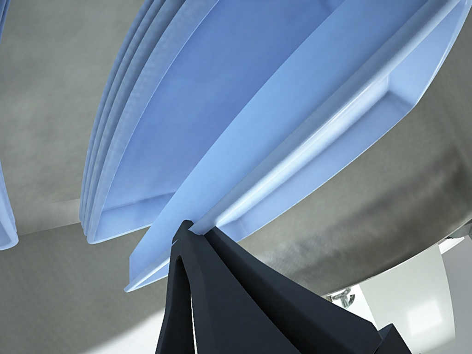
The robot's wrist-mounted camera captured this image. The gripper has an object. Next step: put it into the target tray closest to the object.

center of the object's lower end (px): [265, 170]
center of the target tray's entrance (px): [231, 157]
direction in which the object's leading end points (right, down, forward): [-0.50, -0.81, 0.30]
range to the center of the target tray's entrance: 16.8 cm
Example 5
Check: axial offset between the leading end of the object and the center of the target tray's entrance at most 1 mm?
no
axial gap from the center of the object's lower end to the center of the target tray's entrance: 21.6 mm
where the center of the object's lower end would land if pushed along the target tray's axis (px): [252, 148]
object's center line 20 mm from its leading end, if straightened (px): [278, 191]
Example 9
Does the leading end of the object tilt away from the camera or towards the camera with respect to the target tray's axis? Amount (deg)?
5° away
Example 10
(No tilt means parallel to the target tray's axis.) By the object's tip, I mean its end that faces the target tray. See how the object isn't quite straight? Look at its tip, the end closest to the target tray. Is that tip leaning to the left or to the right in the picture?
Left
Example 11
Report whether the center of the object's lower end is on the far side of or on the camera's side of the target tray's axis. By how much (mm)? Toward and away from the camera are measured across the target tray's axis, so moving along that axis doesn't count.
Hard to tell from this view: probably between 3.0 mm to the camera's side and 9.0 mm to the far side. I'd look again from closer, or from another side.
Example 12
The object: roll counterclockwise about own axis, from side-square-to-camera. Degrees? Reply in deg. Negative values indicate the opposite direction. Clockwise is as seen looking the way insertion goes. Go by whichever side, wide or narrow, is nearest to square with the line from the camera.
28
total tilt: 6°
